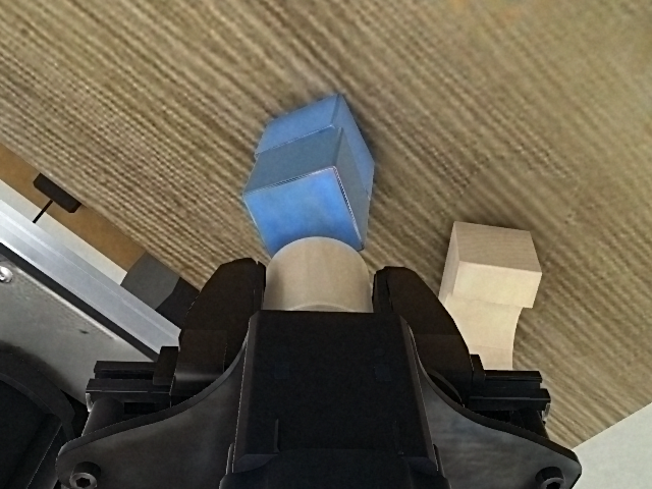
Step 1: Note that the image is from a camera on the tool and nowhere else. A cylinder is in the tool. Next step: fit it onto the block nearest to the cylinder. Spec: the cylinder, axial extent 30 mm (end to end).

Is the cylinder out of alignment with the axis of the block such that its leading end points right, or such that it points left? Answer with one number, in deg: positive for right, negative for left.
-7
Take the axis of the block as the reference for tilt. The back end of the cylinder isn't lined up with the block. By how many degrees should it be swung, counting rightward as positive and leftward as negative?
-7°
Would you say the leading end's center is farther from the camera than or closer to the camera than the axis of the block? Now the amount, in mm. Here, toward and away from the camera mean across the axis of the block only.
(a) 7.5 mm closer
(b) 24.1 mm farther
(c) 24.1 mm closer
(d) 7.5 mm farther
d
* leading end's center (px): [317, 279]
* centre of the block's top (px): [304, 222]
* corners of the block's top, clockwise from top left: [238, 193], [334, 165], [368, 250], [277, 274]
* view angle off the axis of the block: 31°
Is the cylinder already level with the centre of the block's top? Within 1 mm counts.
no
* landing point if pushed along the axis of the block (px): [323, 248]
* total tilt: 7°
